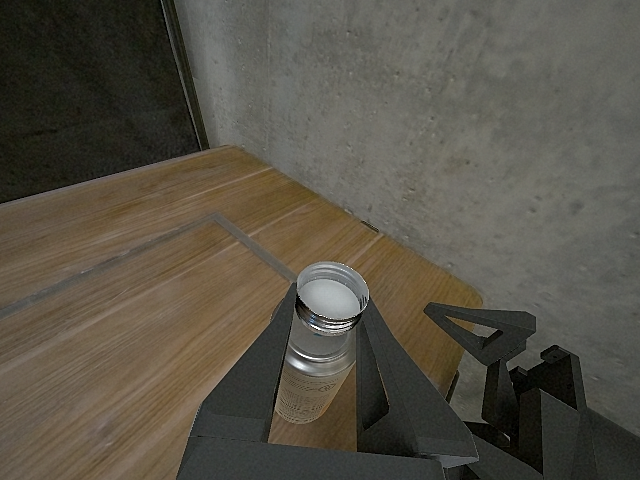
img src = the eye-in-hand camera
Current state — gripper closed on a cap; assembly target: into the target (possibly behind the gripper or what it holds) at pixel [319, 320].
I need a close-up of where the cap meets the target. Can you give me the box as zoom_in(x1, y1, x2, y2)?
zoom_in(220, 230, 420, 430)
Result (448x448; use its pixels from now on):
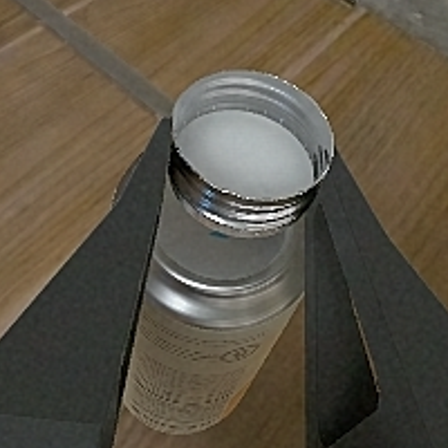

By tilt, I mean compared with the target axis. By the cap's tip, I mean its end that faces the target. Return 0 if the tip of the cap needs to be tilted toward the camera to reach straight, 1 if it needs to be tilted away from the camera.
1

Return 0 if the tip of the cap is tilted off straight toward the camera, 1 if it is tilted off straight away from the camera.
0

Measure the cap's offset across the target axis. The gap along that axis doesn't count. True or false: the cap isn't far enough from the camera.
True

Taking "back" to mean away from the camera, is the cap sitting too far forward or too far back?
too far forward

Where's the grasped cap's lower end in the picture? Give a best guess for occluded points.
(240, 171)

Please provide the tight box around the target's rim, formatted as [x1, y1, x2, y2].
[147, 141, 294, 278]

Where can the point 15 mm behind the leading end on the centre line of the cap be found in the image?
(251, 133)

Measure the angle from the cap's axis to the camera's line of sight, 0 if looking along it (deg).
38 degrees

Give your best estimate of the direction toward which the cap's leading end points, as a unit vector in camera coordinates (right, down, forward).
[-0.16, 0.77, 0.62]

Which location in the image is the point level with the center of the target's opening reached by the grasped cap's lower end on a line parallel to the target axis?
(223, 230)

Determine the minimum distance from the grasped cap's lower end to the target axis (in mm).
8.4 mm
